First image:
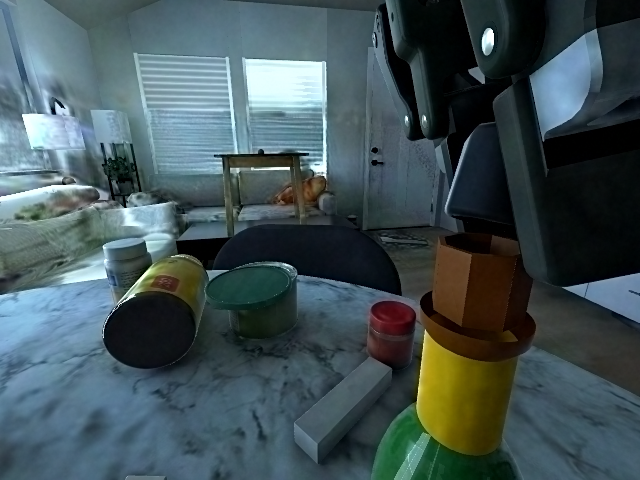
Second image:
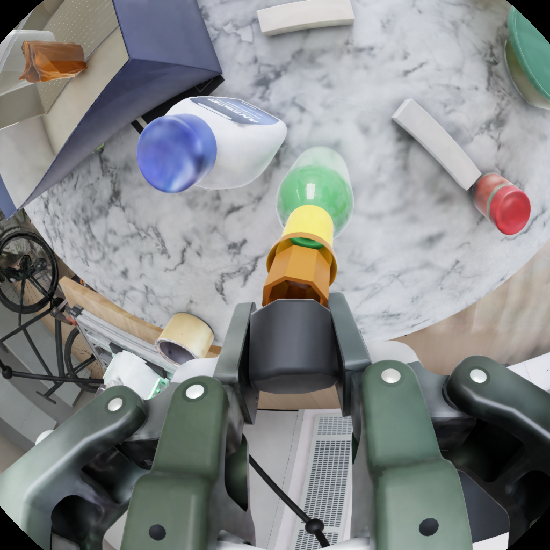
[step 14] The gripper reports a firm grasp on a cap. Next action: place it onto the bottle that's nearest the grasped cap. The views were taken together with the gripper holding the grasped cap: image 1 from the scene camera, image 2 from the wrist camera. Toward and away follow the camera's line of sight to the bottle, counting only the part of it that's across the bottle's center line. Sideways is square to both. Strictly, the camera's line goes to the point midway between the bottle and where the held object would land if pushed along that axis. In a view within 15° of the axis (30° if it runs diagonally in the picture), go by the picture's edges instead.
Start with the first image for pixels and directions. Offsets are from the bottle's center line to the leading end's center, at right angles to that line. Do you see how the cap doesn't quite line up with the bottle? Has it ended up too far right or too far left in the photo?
It's ended up too far right.
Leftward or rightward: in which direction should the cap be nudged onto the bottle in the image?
Leftward
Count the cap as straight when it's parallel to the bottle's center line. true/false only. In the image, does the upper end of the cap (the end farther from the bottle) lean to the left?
false
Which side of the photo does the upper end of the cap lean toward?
The right.
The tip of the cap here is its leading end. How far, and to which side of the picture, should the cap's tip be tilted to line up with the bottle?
8° to the right
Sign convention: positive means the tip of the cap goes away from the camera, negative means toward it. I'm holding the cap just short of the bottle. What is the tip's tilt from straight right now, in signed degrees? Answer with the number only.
-16
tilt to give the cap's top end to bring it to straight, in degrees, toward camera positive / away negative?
+16°
